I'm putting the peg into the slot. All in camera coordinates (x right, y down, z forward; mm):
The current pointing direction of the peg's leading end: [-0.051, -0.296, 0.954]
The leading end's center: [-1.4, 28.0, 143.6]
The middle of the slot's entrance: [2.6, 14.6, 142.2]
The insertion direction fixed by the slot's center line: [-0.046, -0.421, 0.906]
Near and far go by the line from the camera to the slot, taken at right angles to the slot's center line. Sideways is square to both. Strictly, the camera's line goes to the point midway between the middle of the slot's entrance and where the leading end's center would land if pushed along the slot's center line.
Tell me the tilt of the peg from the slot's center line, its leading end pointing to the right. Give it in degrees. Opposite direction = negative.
-0.9

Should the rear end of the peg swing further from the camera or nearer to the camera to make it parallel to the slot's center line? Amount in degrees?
7.7° further

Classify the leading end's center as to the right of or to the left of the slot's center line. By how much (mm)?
5.1 mm left

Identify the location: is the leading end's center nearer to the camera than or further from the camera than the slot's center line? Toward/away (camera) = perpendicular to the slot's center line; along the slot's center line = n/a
Further
